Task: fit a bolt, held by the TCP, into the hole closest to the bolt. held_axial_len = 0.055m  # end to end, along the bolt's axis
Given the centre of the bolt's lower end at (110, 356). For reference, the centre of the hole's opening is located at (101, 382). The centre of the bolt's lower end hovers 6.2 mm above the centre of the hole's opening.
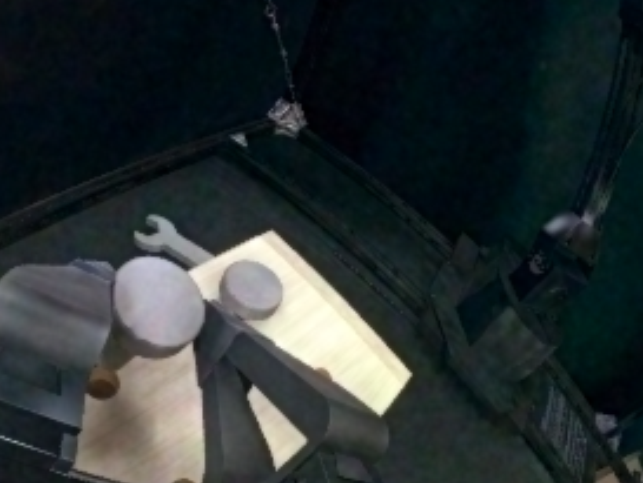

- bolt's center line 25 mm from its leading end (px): (129, 334)
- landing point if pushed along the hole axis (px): (108, 362)
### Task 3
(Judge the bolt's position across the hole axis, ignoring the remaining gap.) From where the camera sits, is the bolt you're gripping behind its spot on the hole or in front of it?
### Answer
Behind
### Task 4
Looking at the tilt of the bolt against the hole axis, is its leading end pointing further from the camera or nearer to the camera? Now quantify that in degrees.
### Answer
6.9 deg further
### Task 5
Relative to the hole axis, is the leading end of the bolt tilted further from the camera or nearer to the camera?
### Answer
further
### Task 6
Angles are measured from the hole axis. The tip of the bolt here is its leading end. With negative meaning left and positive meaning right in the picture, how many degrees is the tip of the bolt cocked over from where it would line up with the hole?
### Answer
-12.9°
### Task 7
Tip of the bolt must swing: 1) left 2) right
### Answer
2
